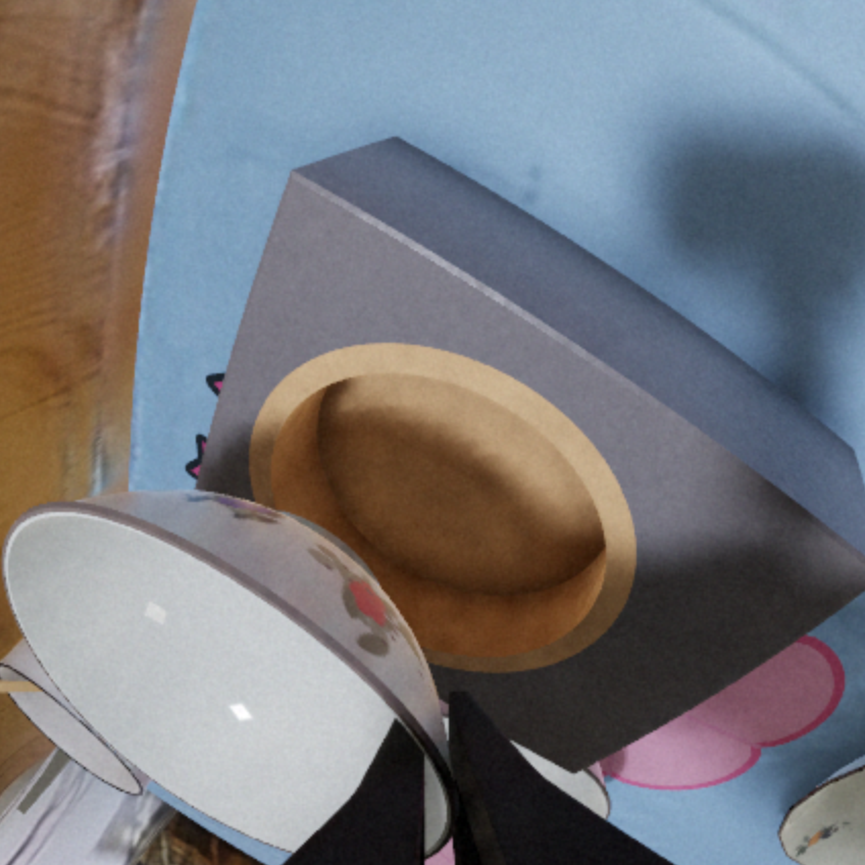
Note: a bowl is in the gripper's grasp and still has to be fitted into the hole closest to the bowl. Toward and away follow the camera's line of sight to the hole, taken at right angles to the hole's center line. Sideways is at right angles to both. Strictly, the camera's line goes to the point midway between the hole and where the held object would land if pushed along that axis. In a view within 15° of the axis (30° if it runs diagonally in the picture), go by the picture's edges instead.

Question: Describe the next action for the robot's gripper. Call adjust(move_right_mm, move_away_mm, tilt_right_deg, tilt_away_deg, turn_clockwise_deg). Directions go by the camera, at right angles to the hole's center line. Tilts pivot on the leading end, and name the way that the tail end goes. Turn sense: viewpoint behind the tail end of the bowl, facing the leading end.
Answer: adjust(16.1, -8.2, -1, 3, 0)
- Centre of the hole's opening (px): [425, 536]
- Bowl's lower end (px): [297, 589]
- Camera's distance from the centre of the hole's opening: 14.3 cm
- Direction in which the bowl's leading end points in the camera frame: [0.32, -0.48, 0.81]
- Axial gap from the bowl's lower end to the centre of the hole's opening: 24.4 mm
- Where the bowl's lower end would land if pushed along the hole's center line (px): [351, 517]
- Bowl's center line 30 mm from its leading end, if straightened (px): [216, 700]
